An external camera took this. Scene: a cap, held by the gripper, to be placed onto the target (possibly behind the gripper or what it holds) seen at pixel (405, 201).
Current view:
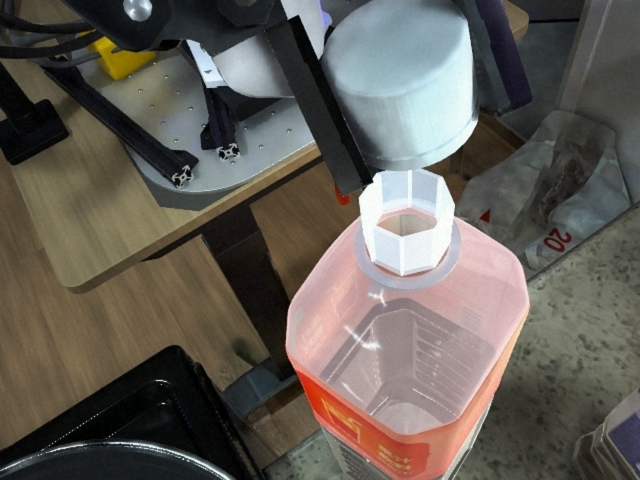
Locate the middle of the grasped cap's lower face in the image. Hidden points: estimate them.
(410, 117)

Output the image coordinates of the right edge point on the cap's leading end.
(481, 105)

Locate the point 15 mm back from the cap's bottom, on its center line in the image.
(398, 69)

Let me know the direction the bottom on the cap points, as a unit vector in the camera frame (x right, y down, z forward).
[0.31, 0.50, 0.81]

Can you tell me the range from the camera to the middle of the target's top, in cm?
15.7 cm

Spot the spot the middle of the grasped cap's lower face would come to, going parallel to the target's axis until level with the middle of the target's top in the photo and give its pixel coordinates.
(410, 196)

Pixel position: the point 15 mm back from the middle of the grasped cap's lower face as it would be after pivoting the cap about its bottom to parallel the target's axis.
(410, 66)

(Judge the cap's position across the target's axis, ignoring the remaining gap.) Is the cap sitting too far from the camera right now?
Yes

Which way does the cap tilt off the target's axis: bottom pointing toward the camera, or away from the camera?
away

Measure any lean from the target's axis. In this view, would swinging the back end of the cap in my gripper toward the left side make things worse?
Yes

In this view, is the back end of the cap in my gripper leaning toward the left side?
Yes
